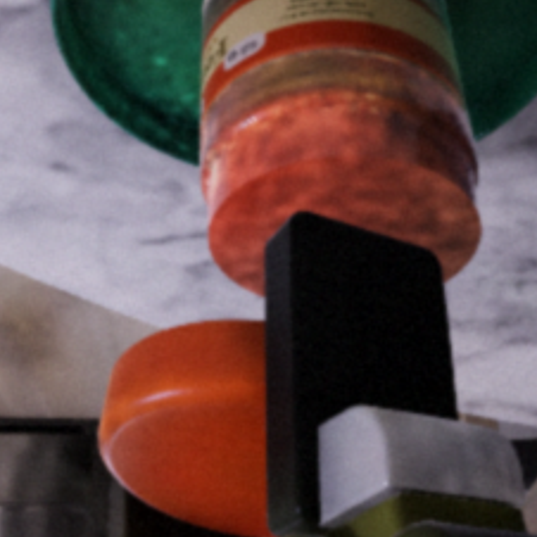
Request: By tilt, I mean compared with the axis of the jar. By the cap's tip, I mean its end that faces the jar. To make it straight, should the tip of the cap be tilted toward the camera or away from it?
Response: The tip should be tilted 4.9° toward the camera.
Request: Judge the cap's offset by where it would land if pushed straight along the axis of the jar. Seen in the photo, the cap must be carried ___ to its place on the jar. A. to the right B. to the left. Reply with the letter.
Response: A
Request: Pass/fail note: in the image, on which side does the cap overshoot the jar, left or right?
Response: Left
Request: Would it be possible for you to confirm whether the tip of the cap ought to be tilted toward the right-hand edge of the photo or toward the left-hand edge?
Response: It ought to be tilted toward the left-hand edge.
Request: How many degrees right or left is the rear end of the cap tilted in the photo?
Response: 7.4° left.
